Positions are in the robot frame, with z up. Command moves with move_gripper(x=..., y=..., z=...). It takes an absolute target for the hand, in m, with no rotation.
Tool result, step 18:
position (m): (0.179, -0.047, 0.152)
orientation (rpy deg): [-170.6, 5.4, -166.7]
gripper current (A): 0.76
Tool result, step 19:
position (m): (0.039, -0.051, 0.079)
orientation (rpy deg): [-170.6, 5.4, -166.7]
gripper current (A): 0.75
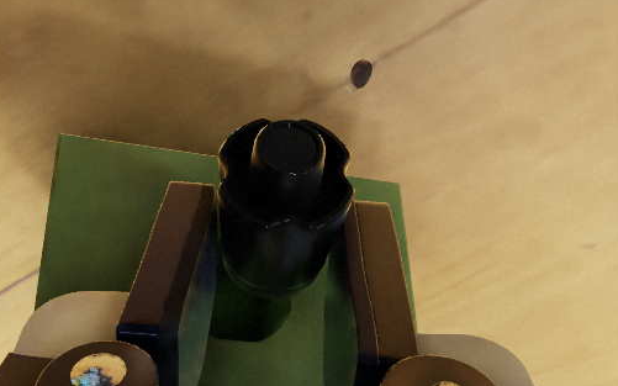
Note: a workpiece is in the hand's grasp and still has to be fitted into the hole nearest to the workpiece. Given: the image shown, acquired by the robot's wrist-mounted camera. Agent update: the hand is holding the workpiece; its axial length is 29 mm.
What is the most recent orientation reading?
[-170.6, 5.4, -166.7]
